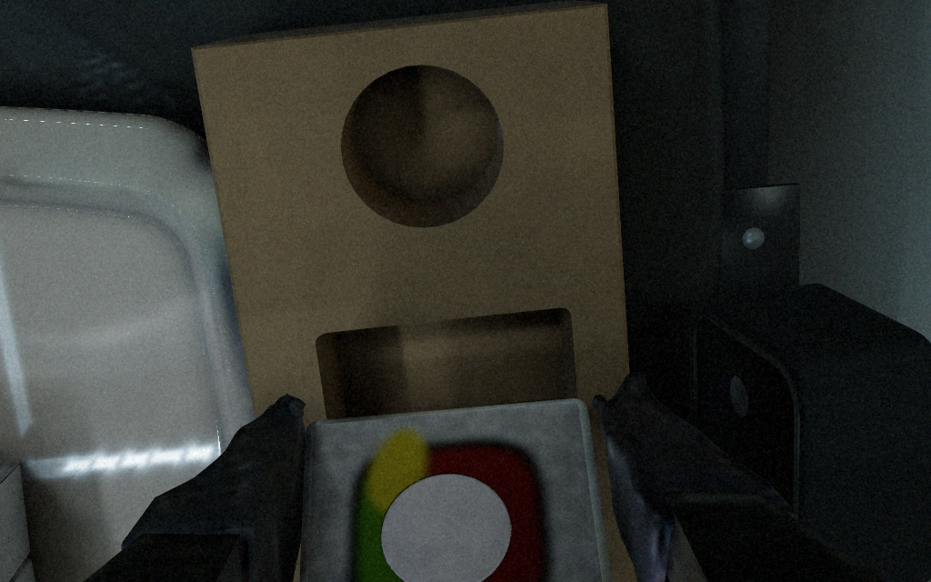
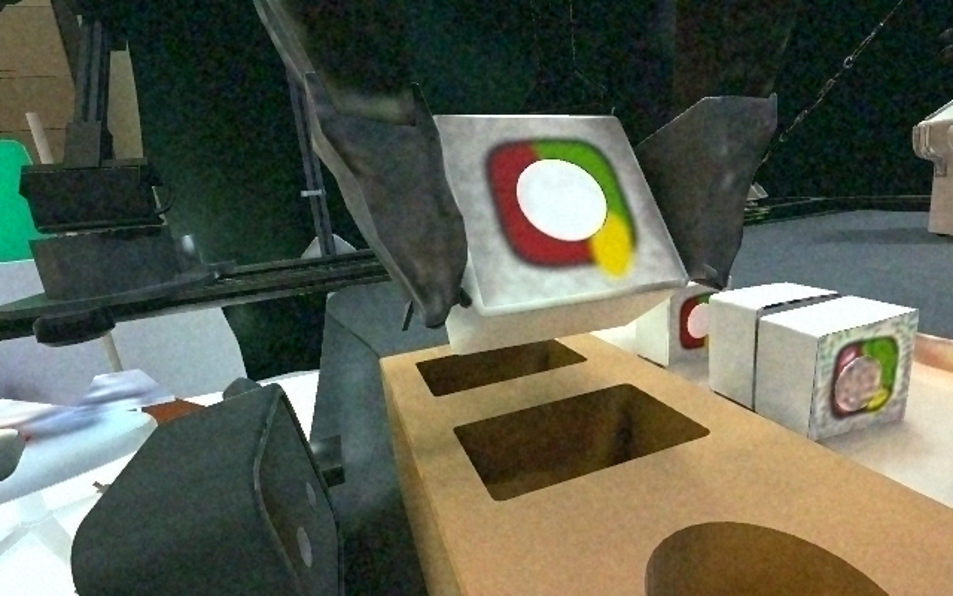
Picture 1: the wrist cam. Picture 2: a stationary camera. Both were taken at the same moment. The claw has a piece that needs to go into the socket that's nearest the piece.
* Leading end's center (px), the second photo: (567, 323)
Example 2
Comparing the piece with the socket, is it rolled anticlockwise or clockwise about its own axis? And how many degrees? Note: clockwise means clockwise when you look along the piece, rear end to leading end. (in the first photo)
0°
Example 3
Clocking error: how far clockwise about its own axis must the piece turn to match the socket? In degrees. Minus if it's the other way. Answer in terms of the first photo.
0
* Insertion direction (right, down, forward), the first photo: [-0.02, -0.28, 0.96]
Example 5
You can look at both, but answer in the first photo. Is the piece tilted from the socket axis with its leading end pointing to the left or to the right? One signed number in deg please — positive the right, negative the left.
-1
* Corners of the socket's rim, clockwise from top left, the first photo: (313, 333), (570, 306), (581, 448), (335, 473)
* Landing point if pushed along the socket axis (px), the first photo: (451, 391)
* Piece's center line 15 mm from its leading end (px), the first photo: (456, 545)
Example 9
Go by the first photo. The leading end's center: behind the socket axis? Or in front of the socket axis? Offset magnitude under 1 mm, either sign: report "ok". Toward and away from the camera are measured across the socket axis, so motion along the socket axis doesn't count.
ok
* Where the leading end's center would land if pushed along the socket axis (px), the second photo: (574, 430)
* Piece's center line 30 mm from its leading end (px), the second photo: (521, 178)
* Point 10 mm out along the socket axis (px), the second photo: (571, 379)
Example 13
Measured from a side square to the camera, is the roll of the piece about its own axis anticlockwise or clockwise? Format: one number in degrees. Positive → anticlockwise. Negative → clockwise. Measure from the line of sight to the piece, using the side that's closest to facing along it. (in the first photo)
+4
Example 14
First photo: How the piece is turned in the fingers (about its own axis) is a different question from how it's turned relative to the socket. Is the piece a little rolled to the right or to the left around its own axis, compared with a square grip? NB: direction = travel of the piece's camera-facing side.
Left
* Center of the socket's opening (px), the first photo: (450, 392)
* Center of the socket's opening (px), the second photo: (574, 430)
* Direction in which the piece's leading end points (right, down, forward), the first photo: [-0.04, -0.77, 0.64]
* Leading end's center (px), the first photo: (452, 446)
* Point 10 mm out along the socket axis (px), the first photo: (450, 417)
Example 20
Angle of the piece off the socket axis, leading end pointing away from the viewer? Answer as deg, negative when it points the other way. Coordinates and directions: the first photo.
-34
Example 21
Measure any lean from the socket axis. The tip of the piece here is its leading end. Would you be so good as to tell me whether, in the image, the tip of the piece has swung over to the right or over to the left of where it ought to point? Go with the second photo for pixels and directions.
It has swung 14° over to the right.
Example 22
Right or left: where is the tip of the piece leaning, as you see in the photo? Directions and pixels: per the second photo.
right
